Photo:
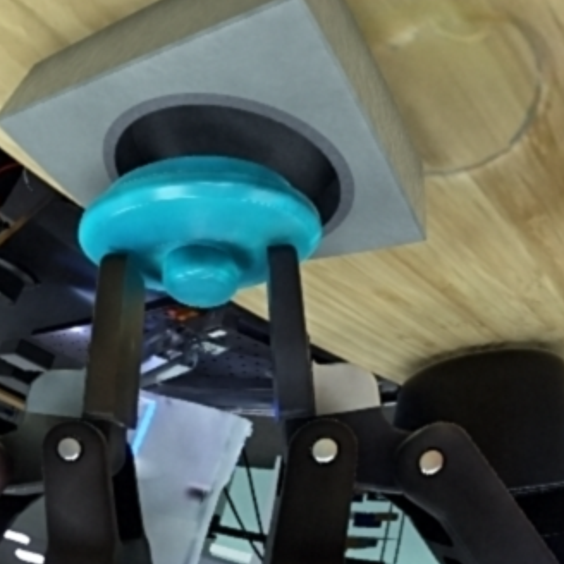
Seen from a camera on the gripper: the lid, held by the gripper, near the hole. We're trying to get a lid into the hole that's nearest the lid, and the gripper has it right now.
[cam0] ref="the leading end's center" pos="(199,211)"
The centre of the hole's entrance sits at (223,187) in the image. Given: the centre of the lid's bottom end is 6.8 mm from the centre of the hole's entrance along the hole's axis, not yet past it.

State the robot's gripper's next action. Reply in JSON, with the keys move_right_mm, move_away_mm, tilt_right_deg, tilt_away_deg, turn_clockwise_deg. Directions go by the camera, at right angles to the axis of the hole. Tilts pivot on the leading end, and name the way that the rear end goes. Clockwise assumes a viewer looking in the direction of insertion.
{"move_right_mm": 4.0, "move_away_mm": -2.9, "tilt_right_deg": -16, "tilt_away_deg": 0, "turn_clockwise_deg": 0}
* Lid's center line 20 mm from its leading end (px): (199,286)
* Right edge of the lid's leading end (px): (292,214)
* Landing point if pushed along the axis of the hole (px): (205,189)
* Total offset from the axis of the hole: 5 mm
